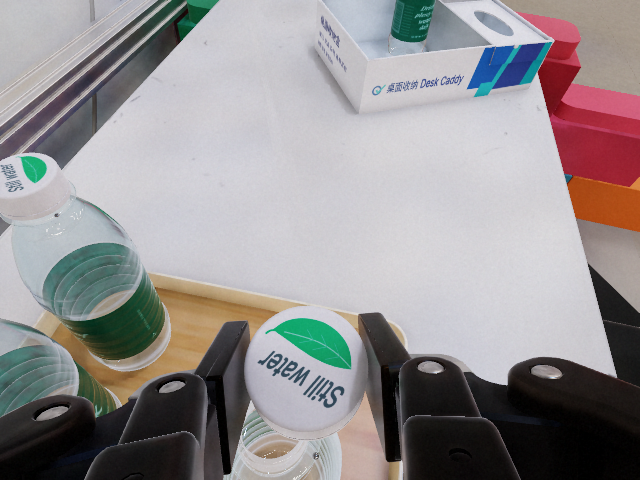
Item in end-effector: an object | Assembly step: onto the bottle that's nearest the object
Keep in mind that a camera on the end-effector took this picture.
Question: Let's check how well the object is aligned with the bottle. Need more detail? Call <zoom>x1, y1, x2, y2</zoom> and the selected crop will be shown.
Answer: <zoom>170, 240, 410, 480</zoom>
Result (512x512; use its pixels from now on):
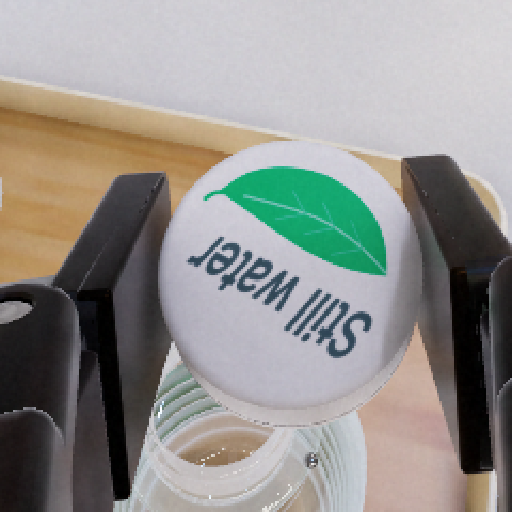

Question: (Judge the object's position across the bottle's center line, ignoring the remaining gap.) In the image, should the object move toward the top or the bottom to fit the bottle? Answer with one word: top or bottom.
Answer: bottom
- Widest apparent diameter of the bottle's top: 182 px
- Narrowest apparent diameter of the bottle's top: 167 px
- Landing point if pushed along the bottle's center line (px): [286, 347]
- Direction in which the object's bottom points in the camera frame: [0.00, 0.53, 0.85]
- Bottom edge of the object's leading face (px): [291, 429]
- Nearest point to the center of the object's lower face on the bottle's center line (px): [210, 335]
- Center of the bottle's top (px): [216, 385]

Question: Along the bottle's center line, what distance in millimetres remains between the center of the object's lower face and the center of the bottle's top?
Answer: Hard to tell when looking along the axis: probably 22 to 38 mm. A look from the side would settle it.
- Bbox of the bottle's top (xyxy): [131, 301, 300, 481]

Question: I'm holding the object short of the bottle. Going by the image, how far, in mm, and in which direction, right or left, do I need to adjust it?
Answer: 11 mm, left

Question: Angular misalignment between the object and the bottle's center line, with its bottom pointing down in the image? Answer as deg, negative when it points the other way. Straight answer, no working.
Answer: -6

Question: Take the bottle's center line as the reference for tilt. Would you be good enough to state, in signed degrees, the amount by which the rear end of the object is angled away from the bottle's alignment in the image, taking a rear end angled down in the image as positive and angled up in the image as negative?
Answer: +6°
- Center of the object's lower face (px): [293, 292]

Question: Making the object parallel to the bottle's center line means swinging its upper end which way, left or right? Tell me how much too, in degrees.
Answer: 4° right
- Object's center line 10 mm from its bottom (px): [291, 273]
